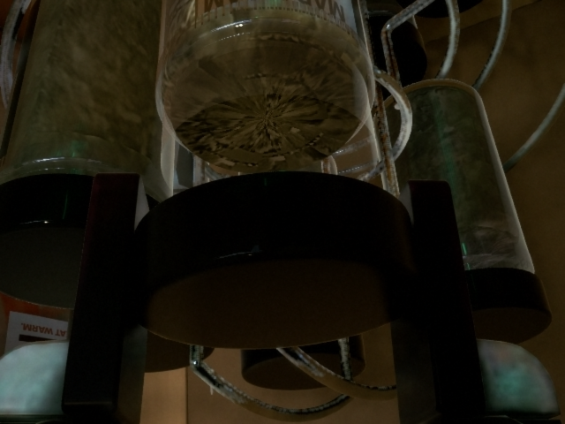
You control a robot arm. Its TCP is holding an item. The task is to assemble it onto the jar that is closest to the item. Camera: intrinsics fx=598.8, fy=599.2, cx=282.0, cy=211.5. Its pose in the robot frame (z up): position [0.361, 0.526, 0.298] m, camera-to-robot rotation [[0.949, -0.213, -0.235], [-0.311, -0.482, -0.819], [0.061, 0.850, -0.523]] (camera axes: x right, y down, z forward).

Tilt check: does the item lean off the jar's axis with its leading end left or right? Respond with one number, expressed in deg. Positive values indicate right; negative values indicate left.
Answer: -1
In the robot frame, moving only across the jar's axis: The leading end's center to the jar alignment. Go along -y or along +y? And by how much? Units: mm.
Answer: 2.0 mm -y
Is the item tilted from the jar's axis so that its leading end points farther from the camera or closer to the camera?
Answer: closer
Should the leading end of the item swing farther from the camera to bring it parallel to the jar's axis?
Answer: yes
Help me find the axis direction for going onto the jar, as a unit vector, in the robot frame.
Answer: [0.00, 0.00, -1.00]
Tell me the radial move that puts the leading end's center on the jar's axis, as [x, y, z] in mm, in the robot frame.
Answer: [-0.4, -2.0, 0.0]
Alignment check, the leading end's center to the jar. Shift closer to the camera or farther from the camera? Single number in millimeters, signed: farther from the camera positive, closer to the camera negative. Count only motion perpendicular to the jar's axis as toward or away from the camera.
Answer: 2.1
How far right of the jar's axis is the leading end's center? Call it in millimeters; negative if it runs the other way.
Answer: -0.2
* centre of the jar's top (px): [267, 118]
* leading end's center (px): [273, 241]
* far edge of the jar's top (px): [270, 174]
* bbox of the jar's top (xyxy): [170, 46, 361, 174]
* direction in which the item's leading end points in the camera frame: [-0.07, -0.89, 0.46]
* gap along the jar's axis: 28.2 mm
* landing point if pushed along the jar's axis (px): [265, 111]
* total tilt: 4 degrees
